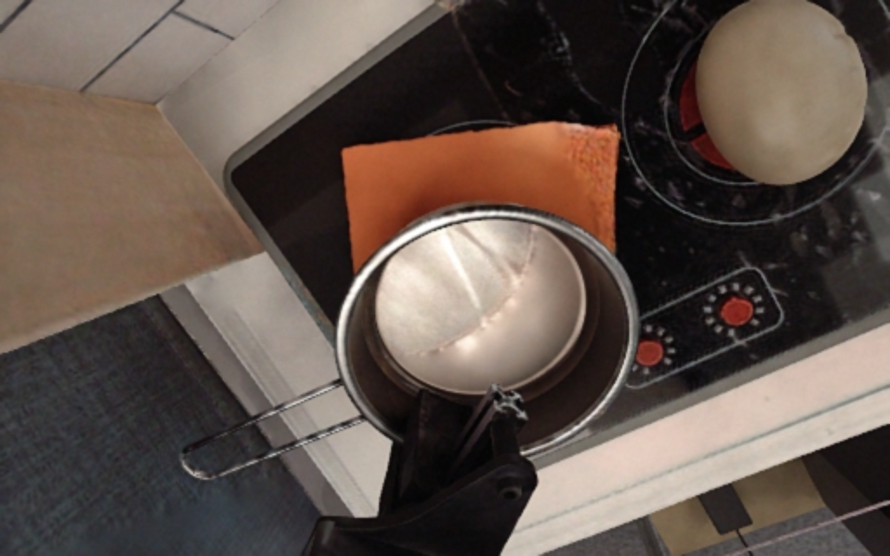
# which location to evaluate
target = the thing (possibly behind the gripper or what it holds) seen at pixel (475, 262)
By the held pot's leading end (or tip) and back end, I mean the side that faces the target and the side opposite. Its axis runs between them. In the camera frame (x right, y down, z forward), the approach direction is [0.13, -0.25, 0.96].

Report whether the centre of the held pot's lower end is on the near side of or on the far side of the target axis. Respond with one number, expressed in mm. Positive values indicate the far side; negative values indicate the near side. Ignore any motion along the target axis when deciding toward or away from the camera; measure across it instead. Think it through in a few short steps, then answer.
Leading end at (479, 310), target at (475, 262)
Gap along the axis ≈ 16.8 mm
Pushed straight on, it lands at (481, 297)
Its miss has a component of 32.9 px to the far side
Scale that way ≈ 2.31 px/mm
Offset = 32.9 / 2.31 = 14.2 mm
Answer: 14.2
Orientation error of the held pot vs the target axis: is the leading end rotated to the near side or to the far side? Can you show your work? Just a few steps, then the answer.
Leading end at (479, 310)
20 mm back along its center line: (484, 338)
If it were straight, that would be at (475, 329)
The difference has a component of 7.8 px to the far side
At about 2.71 px/mm, that's 7.8 / 2.71 = 2.9 mm
Its back end leans asin(2.9 / 20) = 8° that way, so its leading end points to the near side
Answer: near side
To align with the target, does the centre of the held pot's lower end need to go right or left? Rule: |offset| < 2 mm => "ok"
left
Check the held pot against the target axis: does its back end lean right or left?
right
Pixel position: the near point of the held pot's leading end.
(509, 205)
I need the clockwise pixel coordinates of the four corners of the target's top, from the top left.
(336, 137), (617, 116), (608, 381), (363, 378)
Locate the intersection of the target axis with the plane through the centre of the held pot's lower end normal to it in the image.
(472, 272)
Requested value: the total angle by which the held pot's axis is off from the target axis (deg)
14°
